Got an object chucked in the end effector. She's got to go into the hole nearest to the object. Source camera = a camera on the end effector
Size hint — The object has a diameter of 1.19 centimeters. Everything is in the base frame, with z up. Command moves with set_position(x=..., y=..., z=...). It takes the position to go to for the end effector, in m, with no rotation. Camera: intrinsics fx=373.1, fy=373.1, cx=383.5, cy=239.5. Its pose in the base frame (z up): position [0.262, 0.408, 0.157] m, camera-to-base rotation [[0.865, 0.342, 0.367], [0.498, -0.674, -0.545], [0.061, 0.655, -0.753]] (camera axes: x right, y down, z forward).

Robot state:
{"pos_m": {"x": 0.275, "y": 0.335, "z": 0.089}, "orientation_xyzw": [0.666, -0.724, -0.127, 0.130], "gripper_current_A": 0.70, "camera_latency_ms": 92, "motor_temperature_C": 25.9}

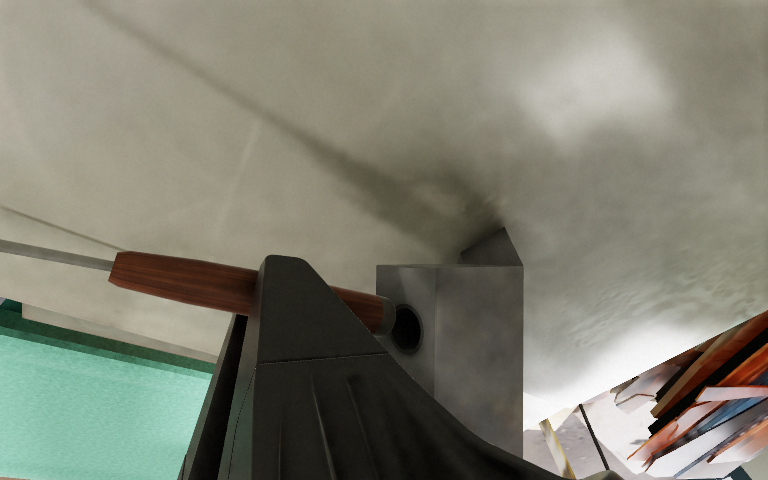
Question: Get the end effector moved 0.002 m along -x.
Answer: set_position(x=0.273, y=0.335, z=0.089)
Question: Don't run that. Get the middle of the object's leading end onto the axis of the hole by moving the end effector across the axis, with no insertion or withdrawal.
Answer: set_position(x=0.277, y=0.336, z=0.094)
